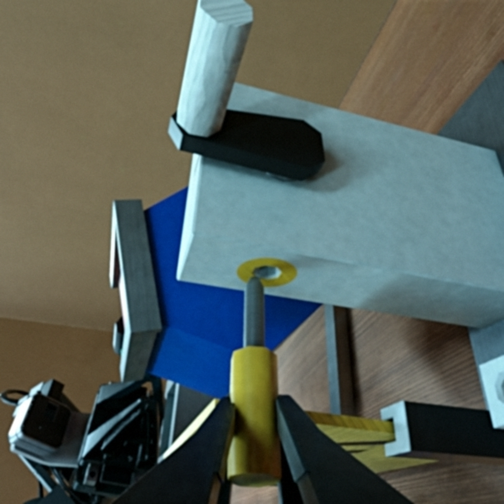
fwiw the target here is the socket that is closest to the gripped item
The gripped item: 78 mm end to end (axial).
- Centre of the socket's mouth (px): (266, 273)
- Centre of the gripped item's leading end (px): (254, 278)
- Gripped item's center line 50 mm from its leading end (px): (254, 393)
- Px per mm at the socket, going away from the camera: 1.1
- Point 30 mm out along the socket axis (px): (265, 339)
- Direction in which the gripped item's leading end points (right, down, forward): [0.01, -0.75, 0.66]
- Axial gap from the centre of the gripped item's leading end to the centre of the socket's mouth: 3.8 mm
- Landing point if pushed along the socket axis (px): (254, 270)
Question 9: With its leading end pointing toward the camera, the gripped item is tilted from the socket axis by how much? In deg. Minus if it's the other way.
-9.0
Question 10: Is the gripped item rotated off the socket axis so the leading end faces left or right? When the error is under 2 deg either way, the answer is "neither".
neither
